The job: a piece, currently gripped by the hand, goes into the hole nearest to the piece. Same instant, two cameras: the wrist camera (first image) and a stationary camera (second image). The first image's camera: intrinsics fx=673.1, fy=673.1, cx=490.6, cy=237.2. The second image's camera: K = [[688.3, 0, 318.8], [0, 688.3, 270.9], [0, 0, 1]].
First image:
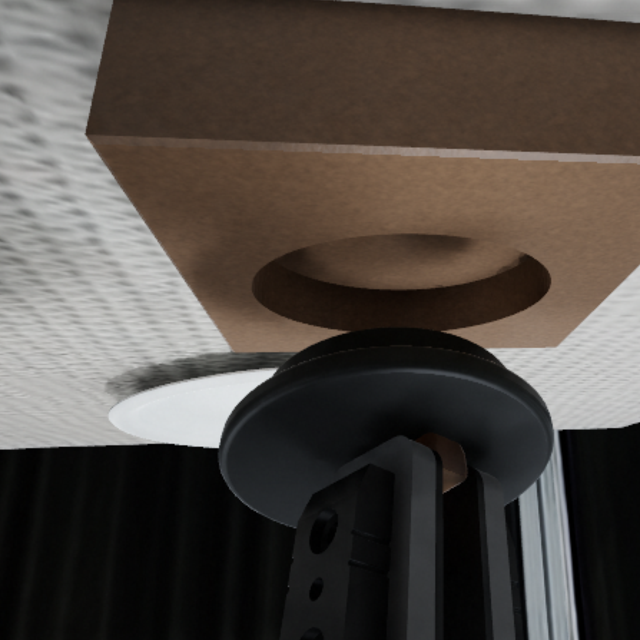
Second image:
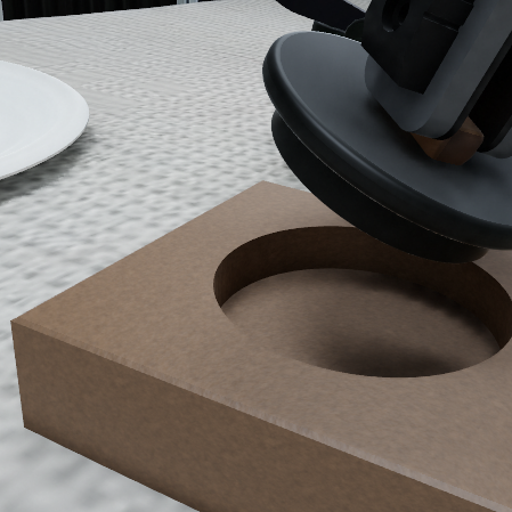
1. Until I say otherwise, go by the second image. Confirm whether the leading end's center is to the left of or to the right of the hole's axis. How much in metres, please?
0.0008 m right
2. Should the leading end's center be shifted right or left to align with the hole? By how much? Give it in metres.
0.0008 m left
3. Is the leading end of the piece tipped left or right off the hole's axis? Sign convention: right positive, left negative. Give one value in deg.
-23
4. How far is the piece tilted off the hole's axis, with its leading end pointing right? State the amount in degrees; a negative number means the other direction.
-23
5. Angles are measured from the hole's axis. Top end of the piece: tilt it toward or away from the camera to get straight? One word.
away
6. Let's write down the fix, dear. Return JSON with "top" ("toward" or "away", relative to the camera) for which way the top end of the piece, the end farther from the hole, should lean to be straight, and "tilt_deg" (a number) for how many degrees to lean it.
{"top": "away", "tilt_deg": 7}
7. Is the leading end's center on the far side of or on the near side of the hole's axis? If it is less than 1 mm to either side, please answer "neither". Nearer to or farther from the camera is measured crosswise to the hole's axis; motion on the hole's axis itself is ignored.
far side
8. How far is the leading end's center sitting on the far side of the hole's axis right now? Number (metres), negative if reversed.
0.0027
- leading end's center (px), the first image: (392, 406)
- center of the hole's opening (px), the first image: (405, 293)
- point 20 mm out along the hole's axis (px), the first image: (406, 390)
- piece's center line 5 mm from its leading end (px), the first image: (392, 429)
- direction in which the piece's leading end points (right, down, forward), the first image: [-0.11, -0.67, 0.73]
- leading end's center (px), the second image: (384, 175)
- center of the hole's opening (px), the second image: (364, 287)
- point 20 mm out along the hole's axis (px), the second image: (377, 195)
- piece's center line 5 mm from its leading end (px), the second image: (398, 154)
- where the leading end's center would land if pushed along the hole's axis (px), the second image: (369, 282)
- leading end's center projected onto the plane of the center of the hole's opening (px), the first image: (391, 293)
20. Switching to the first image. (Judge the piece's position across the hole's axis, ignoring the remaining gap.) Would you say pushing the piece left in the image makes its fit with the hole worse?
Yes
